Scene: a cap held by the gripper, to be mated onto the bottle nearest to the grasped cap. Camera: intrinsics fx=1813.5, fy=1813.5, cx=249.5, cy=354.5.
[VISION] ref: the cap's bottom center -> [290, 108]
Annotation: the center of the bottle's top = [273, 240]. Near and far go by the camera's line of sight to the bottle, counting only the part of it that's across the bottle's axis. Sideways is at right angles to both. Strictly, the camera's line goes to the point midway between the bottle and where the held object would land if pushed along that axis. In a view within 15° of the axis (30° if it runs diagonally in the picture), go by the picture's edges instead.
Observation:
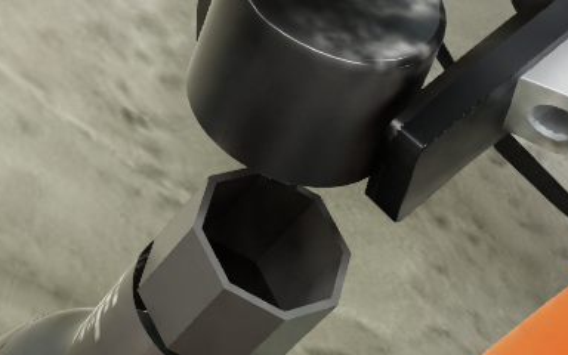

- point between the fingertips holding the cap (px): [297, 97]
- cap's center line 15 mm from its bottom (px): [322, 34]
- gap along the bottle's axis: 19 mm
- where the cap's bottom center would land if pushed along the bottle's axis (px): [232, 175]
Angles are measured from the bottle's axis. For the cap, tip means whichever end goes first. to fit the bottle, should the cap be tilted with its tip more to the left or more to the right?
left
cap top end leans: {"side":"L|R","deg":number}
{"side":"L","deg":14}
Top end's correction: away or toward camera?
toward
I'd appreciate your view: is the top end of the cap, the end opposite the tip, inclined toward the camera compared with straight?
No
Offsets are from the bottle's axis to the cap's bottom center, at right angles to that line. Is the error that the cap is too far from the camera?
Yes
